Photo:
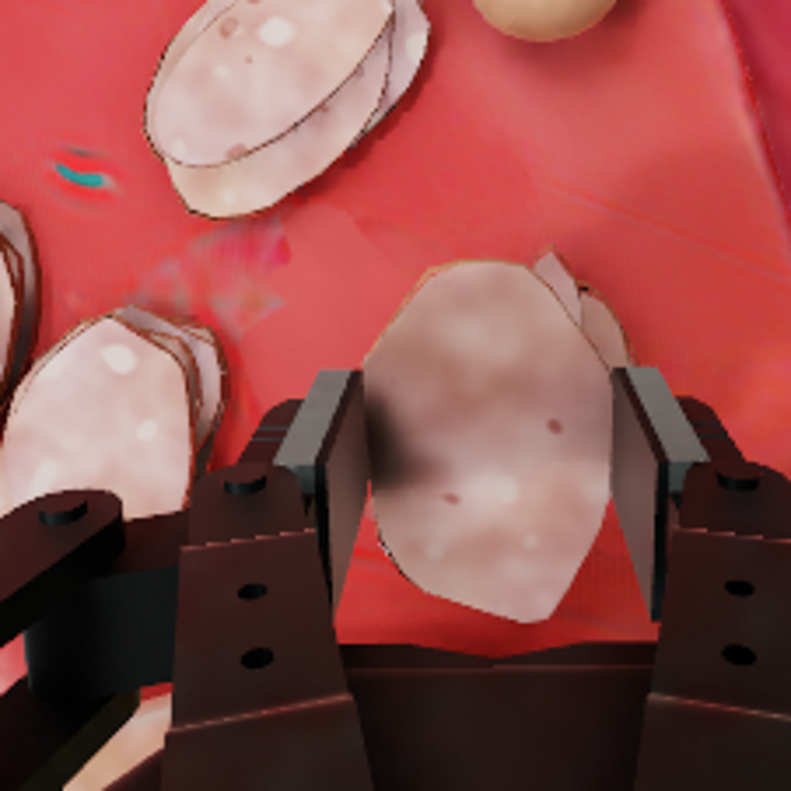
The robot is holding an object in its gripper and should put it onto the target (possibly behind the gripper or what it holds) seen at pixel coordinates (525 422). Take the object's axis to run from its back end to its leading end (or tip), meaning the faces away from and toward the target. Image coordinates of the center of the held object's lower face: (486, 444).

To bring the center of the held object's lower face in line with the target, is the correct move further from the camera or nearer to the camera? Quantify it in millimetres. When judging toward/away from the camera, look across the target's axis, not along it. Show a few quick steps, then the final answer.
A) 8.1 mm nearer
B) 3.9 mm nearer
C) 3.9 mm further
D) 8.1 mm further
Leading end at (486, 444), target at (525, 422)
Gap along the axis ≈ 44.1 mm
Pushed straight on, it lands at (510, 378)
Its miss has a component of 37.5 px nearer to the camera
Scale that way ≈ 4.65 px/mm
Offset = 37.5 / 4.65 = 8.1 mm
So: D

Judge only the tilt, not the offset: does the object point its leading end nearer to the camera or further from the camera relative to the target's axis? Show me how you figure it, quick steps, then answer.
Leading end at (486, 444)
10 mm back along its center line: (487, 475)
If it were straight, that would be at (479, 465)
The difference has a component of 7.4 px further from the camera
At about 6.28 px/mm, that's 7.4 / 6.28 = 1.2 mm
Its back end leans asin(1.2 / 10) = 7° that way, so its leading end points nearer to the camera
So: Nearer

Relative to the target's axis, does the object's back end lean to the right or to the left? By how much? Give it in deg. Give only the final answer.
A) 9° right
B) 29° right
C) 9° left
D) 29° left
A

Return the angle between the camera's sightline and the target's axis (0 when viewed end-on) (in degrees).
17

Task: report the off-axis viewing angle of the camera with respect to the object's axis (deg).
27

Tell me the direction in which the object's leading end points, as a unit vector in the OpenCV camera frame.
[-0.01, -0.27, 0.96]

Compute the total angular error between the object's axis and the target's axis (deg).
11
